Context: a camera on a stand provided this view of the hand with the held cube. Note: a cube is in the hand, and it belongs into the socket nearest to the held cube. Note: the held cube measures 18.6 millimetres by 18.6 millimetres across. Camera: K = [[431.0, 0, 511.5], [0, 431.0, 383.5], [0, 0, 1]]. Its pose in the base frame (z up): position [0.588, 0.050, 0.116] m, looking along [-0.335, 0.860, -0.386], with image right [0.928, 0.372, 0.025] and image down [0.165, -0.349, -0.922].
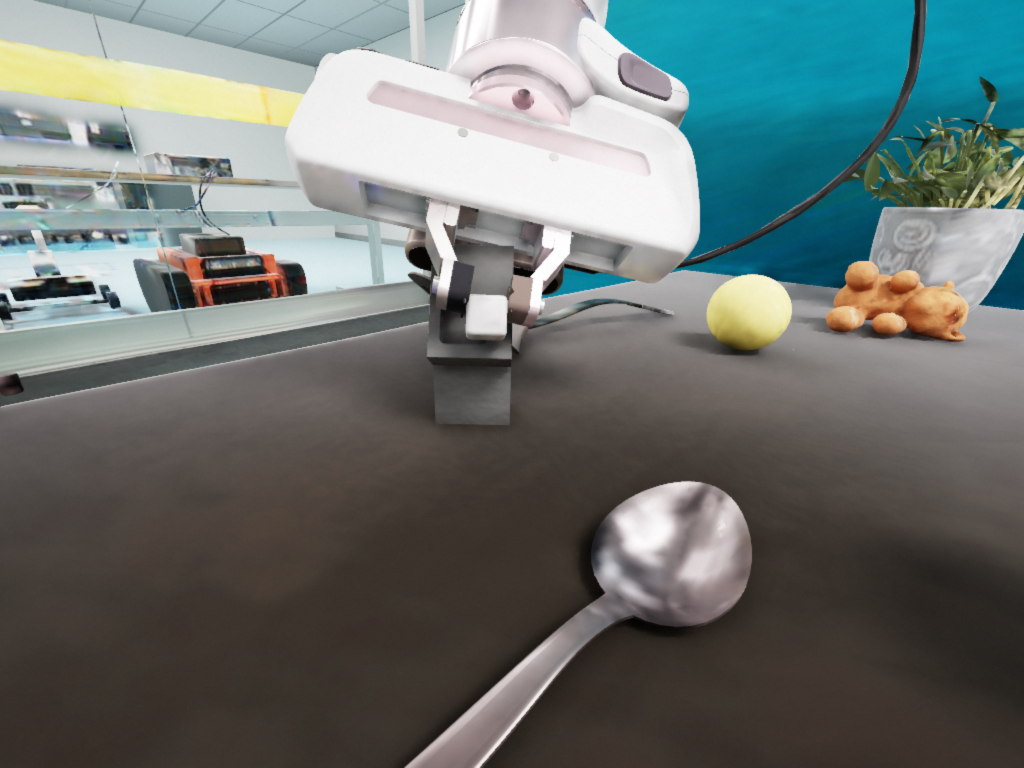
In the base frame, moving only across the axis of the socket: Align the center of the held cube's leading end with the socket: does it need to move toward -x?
yes
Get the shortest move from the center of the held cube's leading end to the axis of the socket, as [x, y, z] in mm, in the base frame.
[-10.6, -3.5, 1.1]
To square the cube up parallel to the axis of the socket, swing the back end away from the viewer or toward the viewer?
away
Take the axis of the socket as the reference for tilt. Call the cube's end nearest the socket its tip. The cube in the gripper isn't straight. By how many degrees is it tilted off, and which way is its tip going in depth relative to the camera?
7.7°, tip away from the camera
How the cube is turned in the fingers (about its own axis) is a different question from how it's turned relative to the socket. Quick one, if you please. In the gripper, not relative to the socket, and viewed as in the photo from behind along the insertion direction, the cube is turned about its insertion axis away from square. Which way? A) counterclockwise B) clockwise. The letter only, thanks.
A
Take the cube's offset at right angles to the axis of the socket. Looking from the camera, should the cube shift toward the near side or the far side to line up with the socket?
Far side
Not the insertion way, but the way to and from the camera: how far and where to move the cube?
4.1 mm farther from the camera
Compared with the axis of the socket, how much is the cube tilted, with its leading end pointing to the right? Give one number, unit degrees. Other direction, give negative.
-2.6
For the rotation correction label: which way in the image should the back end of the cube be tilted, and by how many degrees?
Left, 2.6°
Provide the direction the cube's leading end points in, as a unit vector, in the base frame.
[-0.41, 0.81, -0.42]
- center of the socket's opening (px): (463, 320)
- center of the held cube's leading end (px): (485, 321)
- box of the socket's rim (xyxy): [439, 297, 488, 344]
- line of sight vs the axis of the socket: 18.1°
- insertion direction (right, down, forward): [-0.01, 0.16, 0.99]
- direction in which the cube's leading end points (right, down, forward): [-0.09, 0.04, 1.00]
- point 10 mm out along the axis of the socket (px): (461, 314)
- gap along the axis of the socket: 3.8 mm
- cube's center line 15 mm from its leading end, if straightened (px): (484, 312)
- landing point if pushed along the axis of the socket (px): (486, 324)
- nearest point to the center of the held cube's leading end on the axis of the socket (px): (463, 318)
